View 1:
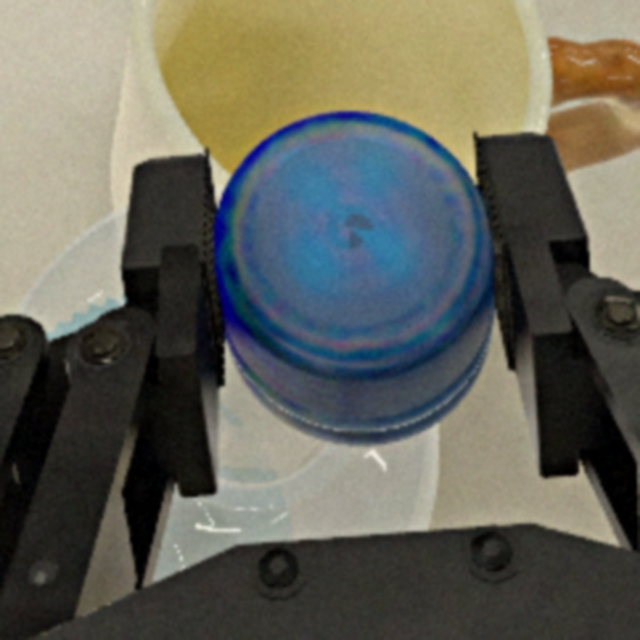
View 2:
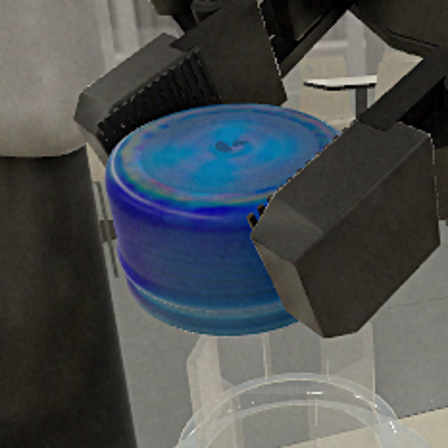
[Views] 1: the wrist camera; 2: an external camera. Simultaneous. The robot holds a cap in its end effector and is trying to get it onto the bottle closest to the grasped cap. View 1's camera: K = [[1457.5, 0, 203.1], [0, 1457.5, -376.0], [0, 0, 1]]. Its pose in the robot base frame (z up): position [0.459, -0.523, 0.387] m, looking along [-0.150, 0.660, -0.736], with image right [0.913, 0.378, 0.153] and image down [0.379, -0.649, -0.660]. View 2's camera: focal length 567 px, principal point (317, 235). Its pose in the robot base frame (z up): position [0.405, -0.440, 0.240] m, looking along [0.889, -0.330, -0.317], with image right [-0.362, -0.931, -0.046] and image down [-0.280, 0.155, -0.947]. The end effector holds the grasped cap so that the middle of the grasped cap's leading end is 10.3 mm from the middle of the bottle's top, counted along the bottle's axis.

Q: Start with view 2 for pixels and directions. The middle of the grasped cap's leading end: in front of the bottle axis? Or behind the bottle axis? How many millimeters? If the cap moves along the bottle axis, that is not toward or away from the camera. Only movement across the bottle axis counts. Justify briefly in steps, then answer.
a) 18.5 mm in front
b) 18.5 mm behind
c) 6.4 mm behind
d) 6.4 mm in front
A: View 2: bottom at (241, 257), bottle at (283, 341)
View 1: bottom at (355, 305), bottle at (271, 329)
Let g be the gap along the axis, d the offset away from view 2's camera, and s the offset to the right in view 2
s ≈ -4.8 mm
In view 2 it looks 12.0 mm out along the axis: 0.88 g + 0.48 d + 0.02 s = 12.0
In view 1 it looks 6.6 mm across the axis (right is positive): 1.0 d - 0.04 s = 6.6
Solving: g = 10.3 mm, d = 6.4 mm
So: c
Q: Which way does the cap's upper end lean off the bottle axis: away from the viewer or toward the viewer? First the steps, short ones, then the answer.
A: If it were straight, the cap would be seen about 70° from end-on
It's seen about 52° from end-on
Its upper end leans 70 - 52 = 18° toward the viewer, so its bottom points away from the viewer
So: toward
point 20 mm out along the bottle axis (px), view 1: (305, 274)
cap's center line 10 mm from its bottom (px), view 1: (353, 261)
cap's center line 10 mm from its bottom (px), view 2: (235, 197)
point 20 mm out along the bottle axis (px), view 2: (273, 199)
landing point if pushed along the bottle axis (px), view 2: (247, 323)
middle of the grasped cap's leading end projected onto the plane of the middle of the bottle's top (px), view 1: (336, 332)
